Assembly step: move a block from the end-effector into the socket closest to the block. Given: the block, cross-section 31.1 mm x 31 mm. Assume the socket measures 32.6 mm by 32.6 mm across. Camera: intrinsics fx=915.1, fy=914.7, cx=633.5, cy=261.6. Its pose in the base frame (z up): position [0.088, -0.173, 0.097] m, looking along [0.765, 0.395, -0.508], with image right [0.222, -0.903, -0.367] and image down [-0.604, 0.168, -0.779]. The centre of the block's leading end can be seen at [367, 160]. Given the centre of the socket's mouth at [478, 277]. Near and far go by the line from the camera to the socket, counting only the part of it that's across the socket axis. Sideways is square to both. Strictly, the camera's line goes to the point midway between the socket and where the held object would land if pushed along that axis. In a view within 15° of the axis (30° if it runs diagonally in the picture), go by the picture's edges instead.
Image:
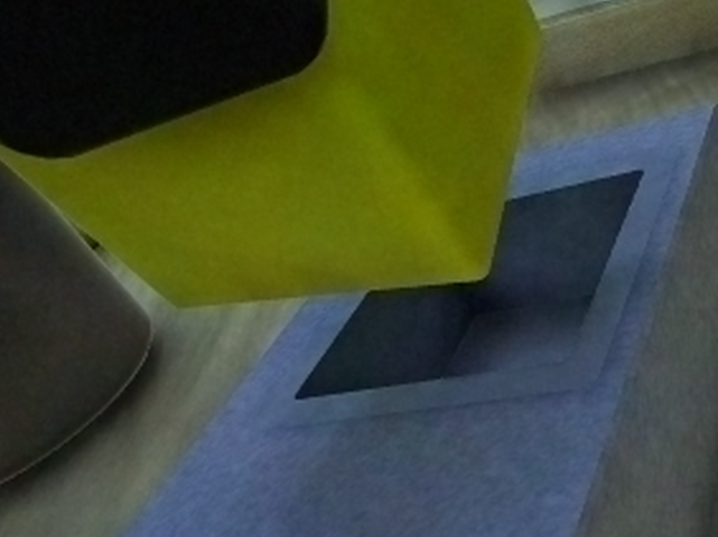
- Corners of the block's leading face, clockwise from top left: [279, 72], [543, 27], [487, 280], [170, 309]
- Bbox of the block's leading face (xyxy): [170, 27, 543, 309]
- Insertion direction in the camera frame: [0.37, 0.78, 0.51]
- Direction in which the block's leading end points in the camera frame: [0.27, 0.59, 0.76]
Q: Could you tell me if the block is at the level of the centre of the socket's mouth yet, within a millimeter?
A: No
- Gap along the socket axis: 18.7 mm
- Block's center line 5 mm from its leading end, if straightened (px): [339, 115]
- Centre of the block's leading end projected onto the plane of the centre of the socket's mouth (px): [458, 308]
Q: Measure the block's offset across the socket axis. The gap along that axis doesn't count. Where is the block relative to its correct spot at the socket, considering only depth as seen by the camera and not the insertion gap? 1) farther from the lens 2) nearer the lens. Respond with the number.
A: 2
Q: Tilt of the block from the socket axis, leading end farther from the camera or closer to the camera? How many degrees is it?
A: Farther, 19 deg
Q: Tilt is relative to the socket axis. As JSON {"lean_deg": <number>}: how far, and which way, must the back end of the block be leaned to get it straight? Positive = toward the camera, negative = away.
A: {"lean_deg": -19}
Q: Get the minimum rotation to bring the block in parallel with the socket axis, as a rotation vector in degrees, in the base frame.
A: [-9, 17, 0]
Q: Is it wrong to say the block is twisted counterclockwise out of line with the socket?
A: No
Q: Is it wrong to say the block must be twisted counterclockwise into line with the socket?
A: Yes
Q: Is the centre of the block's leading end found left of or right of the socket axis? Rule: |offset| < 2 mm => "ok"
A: Left
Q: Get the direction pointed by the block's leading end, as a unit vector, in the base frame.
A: [0.29, 0.16, -0.94]
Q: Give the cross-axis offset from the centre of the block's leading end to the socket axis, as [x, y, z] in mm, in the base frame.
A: [5.2, -0.3, 0.0]
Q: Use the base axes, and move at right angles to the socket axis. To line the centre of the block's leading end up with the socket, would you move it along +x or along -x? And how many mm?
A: +x, 5.2 mm
